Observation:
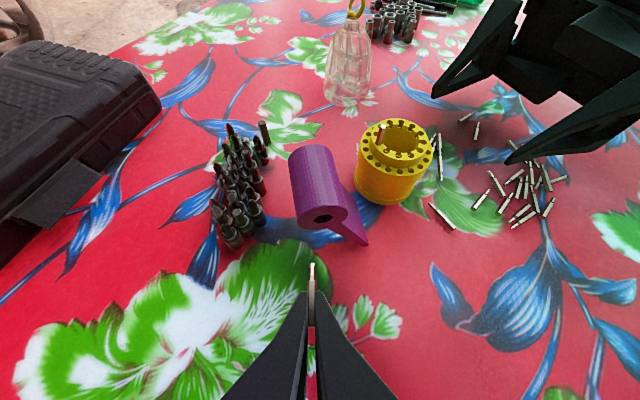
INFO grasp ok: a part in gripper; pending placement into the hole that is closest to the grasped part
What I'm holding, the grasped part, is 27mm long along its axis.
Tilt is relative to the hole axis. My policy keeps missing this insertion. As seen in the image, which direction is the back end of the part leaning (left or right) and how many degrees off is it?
Left, 10 degrees
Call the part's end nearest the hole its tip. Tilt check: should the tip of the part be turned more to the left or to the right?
left
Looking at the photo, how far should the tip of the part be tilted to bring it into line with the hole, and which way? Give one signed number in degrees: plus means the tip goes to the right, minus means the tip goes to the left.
-10°
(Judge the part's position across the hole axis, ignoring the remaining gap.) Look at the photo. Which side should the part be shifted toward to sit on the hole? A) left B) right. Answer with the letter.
B
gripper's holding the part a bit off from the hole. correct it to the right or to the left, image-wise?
to the right
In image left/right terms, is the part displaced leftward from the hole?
Yes
